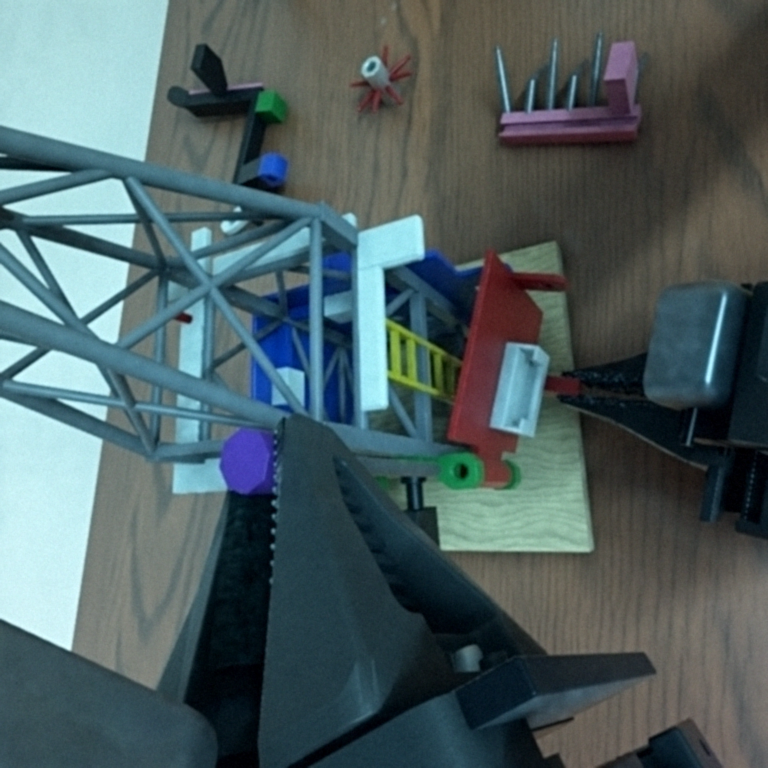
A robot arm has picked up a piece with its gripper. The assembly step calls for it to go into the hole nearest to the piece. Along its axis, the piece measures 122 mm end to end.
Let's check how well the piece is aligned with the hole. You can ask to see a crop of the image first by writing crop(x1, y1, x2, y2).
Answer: crop(400, 420, 500, 520)
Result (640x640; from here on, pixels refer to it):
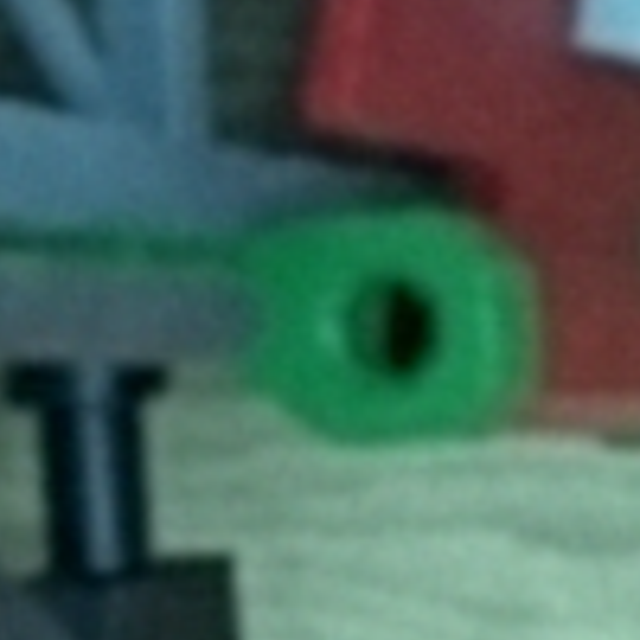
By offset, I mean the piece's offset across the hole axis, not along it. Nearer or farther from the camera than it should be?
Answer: farther
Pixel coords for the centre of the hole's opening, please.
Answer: (379,327)
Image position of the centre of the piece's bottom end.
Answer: (255,319)
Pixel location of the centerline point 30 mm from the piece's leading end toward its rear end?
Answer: (62,310)
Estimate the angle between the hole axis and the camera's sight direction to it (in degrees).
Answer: 21 degrees
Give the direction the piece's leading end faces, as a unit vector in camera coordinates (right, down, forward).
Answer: [0.48, 0.15, 0.87]
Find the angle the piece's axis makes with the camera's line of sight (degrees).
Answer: 23 degrees
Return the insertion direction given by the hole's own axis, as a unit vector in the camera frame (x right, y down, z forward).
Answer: [0.49, 0.17, 0.86]
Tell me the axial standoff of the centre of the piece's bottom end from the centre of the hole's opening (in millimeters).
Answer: 11.4 mm
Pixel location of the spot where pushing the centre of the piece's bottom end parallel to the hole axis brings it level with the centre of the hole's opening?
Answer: (319,325)
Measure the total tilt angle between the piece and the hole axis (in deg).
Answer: 1 degree
